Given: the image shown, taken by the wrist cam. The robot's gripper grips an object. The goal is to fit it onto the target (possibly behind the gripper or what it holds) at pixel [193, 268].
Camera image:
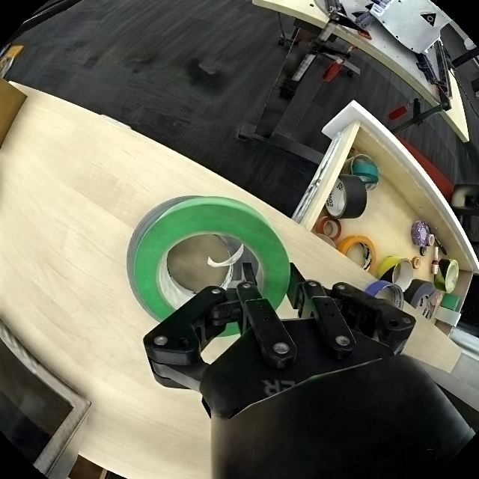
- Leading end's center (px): (211, 267)
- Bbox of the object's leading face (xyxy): [144, 196, 282, 318]
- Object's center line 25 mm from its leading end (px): (208, 283)
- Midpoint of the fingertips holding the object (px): (267, 273)
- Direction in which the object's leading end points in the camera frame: [-0.04, -0.37, 0.93]

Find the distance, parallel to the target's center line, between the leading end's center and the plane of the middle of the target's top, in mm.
Unclear when looking along the axis: about 14 to 35 mm. A side view would settle it.
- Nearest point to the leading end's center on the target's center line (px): (189, 274)
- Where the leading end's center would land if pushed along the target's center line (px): (212, 262)

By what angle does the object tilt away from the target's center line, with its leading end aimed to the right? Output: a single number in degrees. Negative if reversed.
3

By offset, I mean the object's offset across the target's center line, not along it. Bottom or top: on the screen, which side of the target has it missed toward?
top

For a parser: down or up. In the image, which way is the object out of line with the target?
up

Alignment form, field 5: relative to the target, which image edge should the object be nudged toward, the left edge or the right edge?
Left edge

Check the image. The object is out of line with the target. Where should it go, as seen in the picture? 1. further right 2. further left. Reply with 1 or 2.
2

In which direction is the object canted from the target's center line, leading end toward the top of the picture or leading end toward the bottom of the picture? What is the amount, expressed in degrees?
Up, 19 degrees
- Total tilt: 19 degrees
